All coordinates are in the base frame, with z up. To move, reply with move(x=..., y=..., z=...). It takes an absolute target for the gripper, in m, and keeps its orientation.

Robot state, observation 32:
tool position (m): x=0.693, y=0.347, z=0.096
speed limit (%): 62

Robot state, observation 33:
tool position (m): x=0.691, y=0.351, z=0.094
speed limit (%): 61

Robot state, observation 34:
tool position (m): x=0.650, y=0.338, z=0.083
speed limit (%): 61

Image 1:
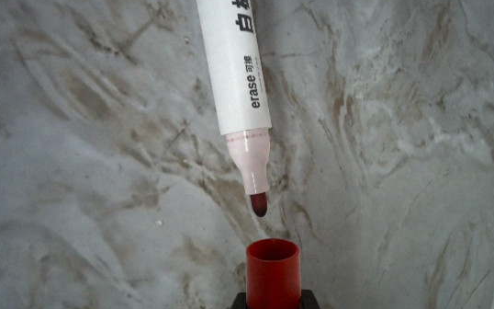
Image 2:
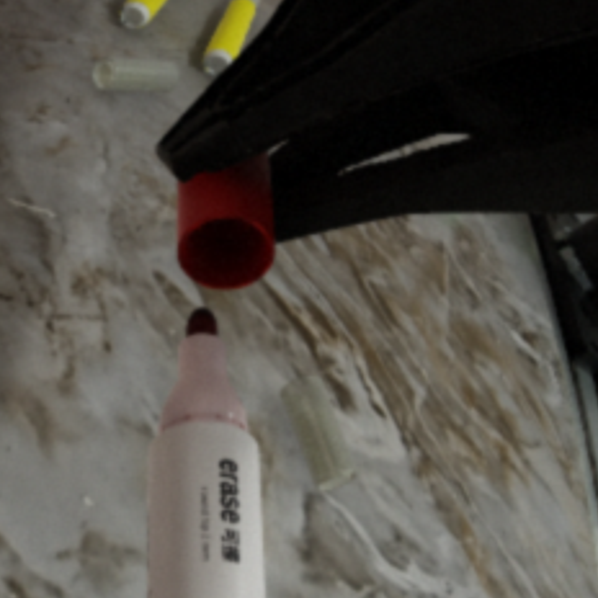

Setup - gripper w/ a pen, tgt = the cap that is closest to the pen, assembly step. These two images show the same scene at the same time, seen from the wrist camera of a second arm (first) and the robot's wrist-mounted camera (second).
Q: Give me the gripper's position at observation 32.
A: x=0.693, y=0.347, z=0.096
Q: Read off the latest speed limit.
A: 61%
